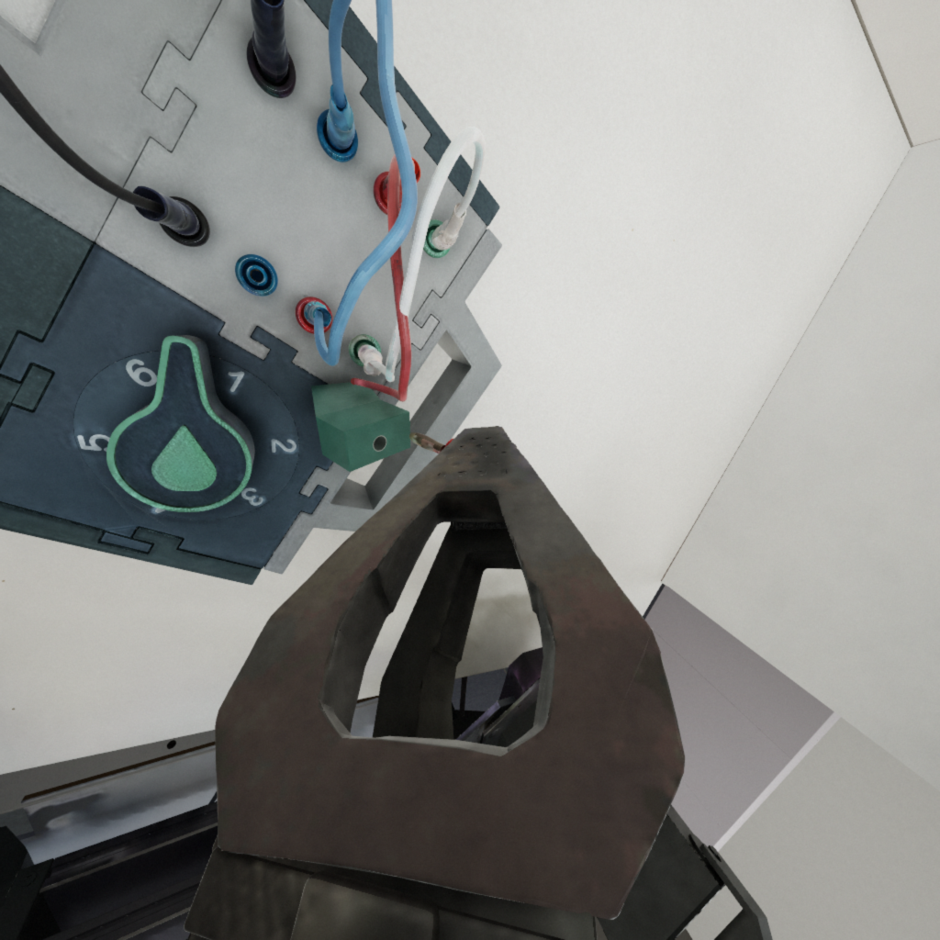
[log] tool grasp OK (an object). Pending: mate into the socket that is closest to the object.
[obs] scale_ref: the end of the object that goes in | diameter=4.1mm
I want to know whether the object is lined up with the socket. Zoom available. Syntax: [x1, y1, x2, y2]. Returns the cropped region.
[350, 340, 470, 460]
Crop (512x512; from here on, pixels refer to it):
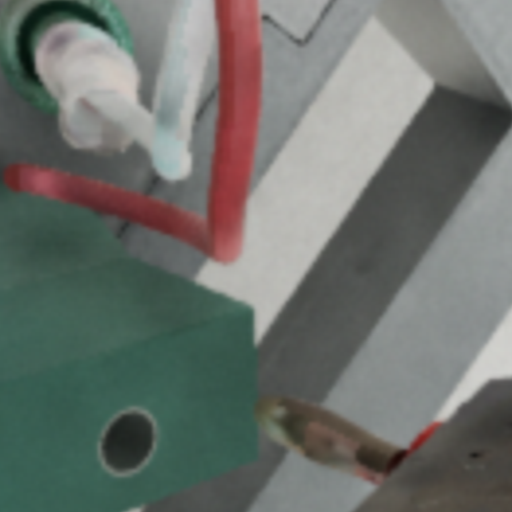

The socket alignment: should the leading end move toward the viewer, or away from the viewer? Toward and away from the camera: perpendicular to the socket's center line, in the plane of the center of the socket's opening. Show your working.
Leading end at (264, 409), socket at (128, 442)
Gap along the axis ≈ 7.3 mm
Pushed straight in, it lands at (204, 381)
Its miss has a component of 40.9 px away from the viewer
Scale that way ≈ 9.38 px/mm
Offset = 40.9 / 9.38 = 4.4 mm
Final answer: toward

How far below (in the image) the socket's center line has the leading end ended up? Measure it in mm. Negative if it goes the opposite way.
-7.0

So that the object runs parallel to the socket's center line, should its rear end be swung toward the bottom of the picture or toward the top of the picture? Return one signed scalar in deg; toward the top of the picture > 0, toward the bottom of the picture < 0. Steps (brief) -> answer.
Leading end at (264, 409)
10 mm back along its center line: (353, 451)
If it were straight, that would be at (354, 450)
The difference has a component of 0.9 px toward the bottom of the picture
At about 13.36 px/mm, that's 0.9 / 13.36 = 0.1 mm
Its rear end leans asin(0.1 / 10) = 1° that way, so its leading end points toward the top of the picture
Final answer: 1
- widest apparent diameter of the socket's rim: 64 px
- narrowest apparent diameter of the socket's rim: 48 px
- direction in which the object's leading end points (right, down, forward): [-0.76, -0.37, 0.54]
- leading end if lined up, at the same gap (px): (188, 473)
